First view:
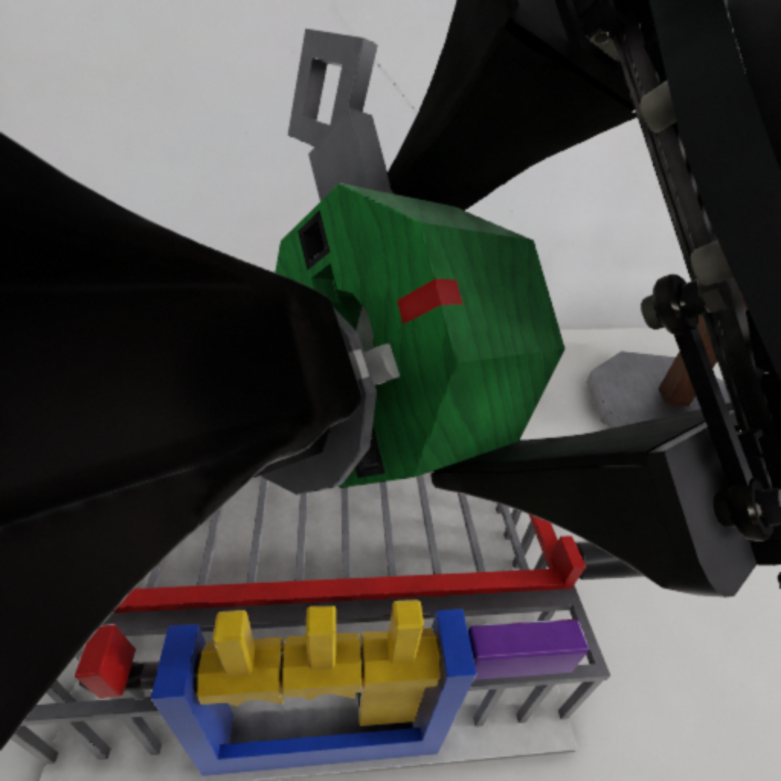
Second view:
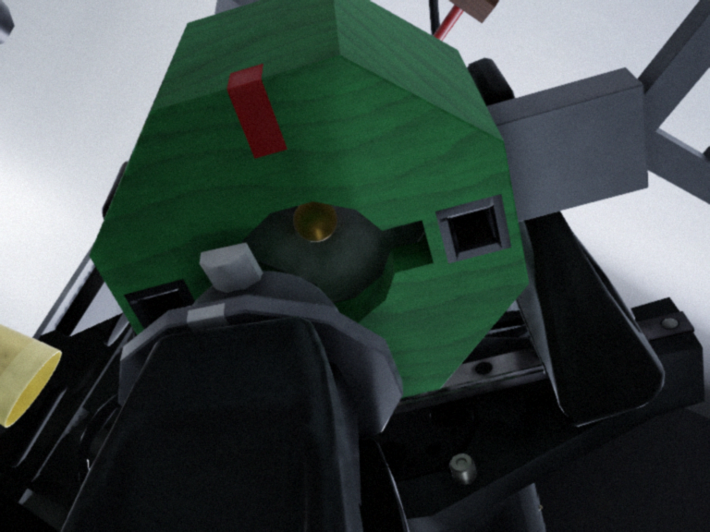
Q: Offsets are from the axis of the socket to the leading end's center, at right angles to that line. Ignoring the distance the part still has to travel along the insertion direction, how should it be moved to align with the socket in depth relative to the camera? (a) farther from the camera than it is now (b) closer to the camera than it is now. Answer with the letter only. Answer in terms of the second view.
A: b

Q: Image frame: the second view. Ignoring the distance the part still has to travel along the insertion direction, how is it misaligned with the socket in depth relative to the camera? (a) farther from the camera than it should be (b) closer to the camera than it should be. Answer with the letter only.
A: a

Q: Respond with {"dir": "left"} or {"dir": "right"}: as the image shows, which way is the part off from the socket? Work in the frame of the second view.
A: {"dir": "left"}

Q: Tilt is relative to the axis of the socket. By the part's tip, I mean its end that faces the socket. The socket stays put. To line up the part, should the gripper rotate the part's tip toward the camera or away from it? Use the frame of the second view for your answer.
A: Rotate the tip 12° away from the camera.

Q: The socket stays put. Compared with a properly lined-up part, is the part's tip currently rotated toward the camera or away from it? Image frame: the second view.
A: The tip is rotated 12° toward the camera.

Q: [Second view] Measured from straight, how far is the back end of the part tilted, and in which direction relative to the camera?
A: 12°, away from the camera
